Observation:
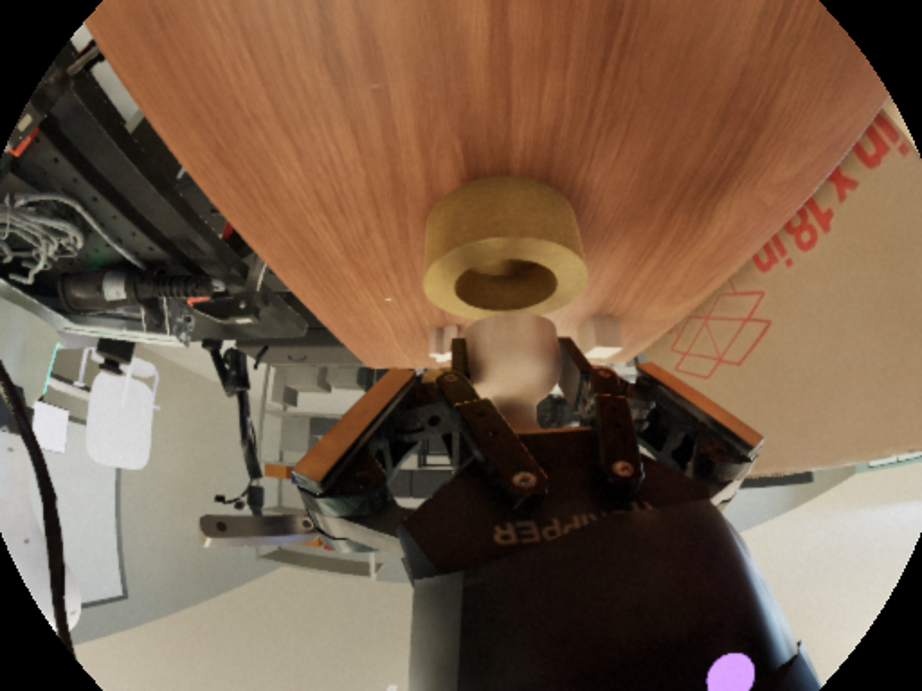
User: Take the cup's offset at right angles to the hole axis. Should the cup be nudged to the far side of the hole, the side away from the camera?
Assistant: No
